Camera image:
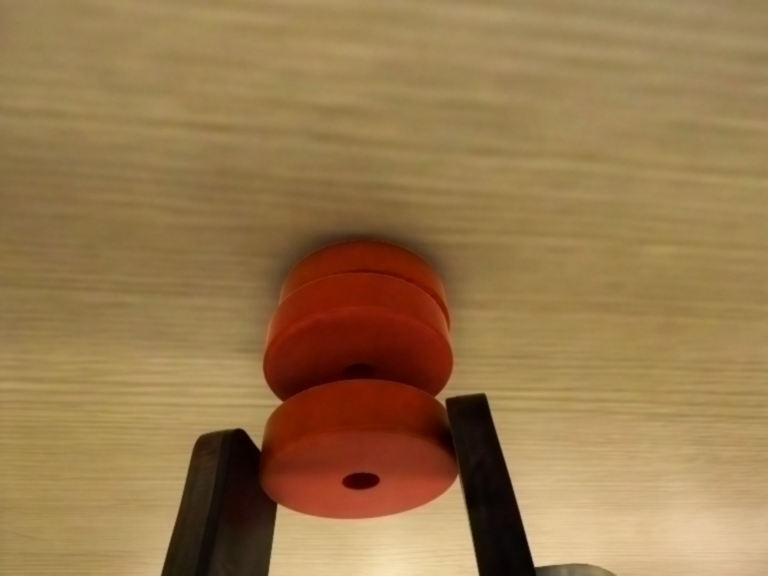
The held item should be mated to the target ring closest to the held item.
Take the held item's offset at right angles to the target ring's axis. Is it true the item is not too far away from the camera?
No

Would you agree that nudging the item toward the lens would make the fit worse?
No
